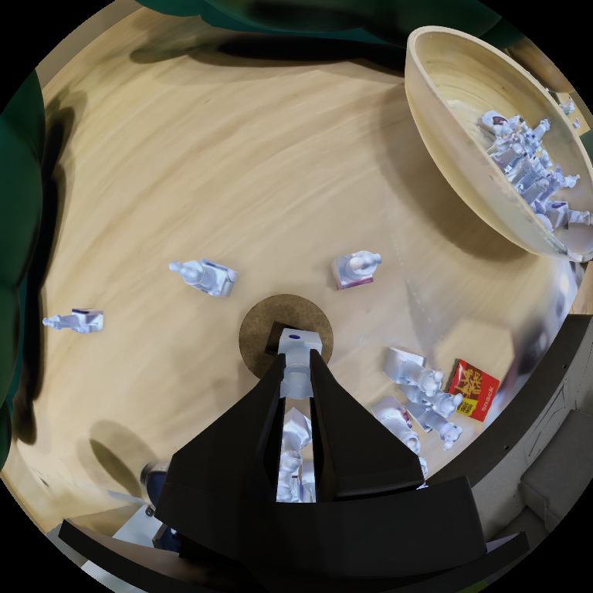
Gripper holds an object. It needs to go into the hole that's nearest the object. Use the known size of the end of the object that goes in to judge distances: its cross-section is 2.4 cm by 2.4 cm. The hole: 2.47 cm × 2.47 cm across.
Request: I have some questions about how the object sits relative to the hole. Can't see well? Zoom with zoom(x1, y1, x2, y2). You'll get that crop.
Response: zoom(220, 280, 360, 420)
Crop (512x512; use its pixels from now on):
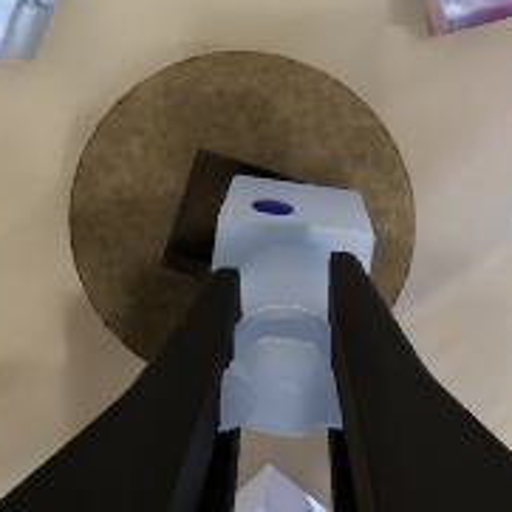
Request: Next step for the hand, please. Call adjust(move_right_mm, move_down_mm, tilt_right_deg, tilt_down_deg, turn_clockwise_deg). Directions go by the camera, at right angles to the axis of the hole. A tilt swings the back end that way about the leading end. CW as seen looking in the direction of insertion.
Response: adjust(-9.4, -2.7, 0, -4, 10)
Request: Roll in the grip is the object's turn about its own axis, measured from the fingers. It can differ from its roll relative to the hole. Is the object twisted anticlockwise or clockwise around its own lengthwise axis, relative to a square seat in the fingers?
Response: Clockwise
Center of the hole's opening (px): (239, 227)
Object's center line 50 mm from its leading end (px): (284, 337)
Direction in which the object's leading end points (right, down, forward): [0.02, -0.05, 1.00]
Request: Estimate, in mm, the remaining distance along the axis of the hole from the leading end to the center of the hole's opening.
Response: Can't tell exactly from nearly end-on: probably 0 to 17 mm. A look from the side would help.
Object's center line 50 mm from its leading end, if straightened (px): (281, 311)
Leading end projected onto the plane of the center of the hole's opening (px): (288, 241)
